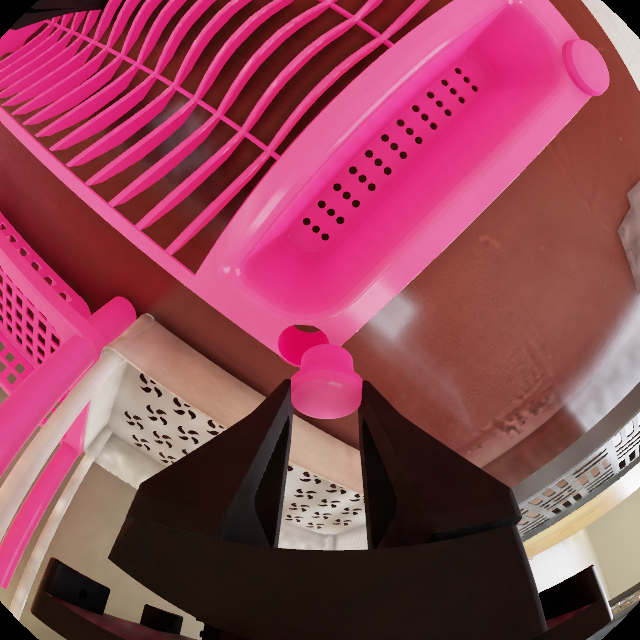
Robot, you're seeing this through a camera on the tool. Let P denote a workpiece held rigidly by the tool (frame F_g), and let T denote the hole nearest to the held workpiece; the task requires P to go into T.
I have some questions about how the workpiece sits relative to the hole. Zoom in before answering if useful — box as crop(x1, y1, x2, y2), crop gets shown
crop(260, 280, 420, 440)
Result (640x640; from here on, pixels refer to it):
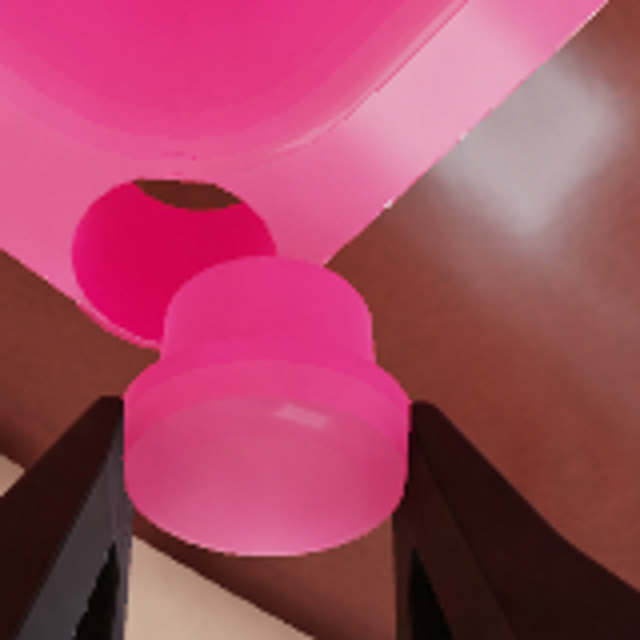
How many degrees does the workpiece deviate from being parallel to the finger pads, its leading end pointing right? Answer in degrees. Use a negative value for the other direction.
0
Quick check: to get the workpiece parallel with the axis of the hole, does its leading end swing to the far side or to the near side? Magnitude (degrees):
11° to the far side
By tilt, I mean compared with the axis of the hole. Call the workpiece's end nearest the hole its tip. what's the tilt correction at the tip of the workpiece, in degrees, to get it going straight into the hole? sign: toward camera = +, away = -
-11°
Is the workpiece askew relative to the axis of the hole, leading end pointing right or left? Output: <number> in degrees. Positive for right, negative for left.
-2
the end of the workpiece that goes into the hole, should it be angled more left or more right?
right
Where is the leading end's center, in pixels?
(268, 329)
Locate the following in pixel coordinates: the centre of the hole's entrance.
(174, 263)
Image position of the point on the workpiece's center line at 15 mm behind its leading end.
(265, 442)
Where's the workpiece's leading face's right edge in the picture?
(370, 337)
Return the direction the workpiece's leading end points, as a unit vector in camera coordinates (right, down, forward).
[0.03, -0.64, 0.77]
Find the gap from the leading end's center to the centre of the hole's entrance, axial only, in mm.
12
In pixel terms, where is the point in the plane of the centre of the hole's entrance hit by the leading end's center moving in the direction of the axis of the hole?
(270, 269)
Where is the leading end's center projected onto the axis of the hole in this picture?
(164, 323)
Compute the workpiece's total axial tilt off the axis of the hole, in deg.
11
